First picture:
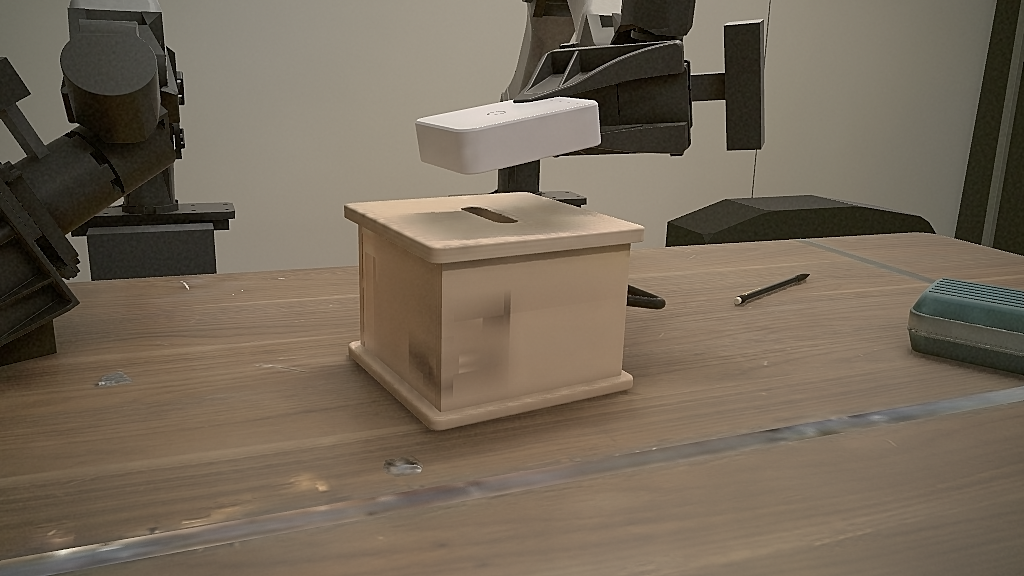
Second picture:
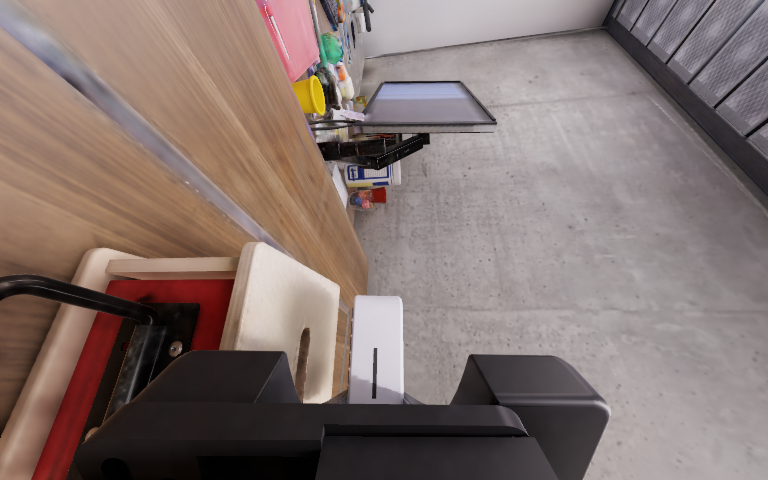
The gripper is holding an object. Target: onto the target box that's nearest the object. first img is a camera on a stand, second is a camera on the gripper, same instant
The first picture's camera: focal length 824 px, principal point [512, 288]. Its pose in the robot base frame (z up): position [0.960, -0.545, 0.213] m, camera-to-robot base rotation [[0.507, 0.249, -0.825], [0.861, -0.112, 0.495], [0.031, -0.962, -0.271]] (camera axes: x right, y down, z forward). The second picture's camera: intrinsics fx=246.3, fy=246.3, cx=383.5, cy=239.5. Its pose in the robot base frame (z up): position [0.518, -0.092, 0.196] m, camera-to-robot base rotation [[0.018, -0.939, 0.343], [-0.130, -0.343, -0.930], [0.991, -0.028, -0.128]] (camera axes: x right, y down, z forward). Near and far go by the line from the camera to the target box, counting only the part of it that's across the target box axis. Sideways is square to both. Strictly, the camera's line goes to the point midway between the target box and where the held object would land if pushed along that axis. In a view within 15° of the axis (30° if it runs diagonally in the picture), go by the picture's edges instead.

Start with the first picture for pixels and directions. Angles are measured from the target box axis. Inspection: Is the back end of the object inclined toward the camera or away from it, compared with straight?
The back end is inclined 5° toward the camera.
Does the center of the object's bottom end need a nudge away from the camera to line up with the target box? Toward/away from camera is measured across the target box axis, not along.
yes
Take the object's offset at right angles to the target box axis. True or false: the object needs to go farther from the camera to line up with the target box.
True
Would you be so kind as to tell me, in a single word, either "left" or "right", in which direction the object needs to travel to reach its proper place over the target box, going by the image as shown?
left
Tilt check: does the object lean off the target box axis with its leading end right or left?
right
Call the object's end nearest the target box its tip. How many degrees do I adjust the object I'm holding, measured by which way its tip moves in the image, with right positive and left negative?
-8°
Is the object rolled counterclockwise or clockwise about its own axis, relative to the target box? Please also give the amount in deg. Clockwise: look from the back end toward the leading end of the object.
1 degree clockwise
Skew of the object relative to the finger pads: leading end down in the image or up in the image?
down
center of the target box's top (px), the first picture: [488, 214]
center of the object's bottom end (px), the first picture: [509, 153]
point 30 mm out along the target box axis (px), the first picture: [489, 169]
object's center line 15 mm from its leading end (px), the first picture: [507, 130]
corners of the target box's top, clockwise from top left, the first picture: [340, 203], [526, 191], [649, 227], [433, 248]
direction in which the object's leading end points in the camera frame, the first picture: [0.12, 0.93, 0.35]
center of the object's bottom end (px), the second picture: [354, 361]
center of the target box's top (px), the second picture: [301, 371]
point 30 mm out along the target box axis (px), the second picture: [342, 373]
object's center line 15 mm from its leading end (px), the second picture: [376, 361]
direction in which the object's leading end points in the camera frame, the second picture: [-1.00, -0.03, -0.03]
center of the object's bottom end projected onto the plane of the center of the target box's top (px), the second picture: [297, 359]
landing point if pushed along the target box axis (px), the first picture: [508, 216]
